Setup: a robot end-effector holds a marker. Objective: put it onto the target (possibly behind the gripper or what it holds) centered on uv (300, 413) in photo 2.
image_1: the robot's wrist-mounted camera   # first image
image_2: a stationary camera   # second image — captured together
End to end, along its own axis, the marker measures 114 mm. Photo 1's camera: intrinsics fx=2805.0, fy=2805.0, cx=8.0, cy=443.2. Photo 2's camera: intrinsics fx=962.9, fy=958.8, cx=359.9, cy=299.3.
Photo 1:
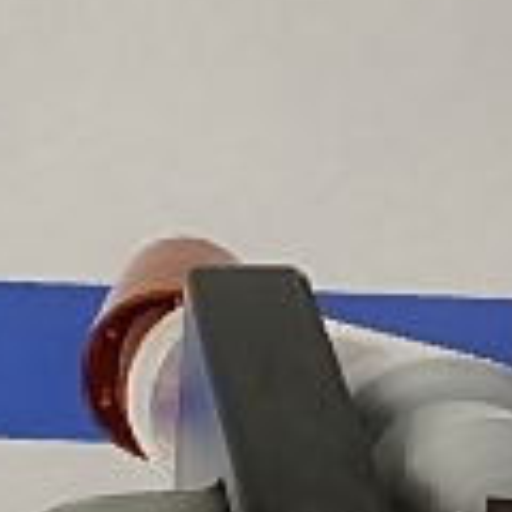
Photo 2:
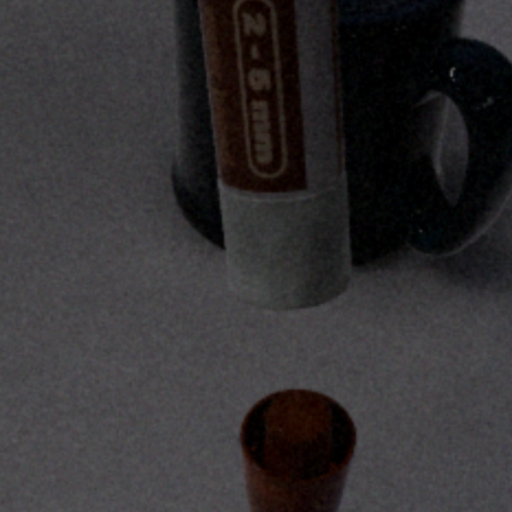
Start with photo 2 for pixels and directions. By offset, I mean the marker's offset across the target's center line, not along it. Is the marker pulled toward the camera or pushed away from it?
pushed
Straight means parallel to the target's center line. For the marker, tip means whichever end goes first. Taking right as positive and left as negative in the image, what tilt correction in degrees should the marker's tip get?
-7°
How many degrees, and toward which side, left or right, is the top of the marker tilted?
7 degrees, left
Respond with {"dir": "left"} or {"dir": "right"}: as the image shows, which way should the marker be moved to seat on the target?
{"dir": "right"}
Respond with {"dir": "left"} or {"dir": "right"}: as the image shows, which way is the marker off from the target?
{"dir": "left"}
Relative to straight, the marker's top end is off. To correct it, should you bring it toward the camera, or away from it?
toward
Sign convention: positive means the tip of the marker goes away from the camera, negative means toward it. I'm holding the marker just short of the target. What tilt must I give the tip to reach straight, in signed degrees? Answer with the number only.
18
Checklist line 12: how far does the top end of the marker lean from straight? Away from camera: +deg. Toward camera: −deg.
18°
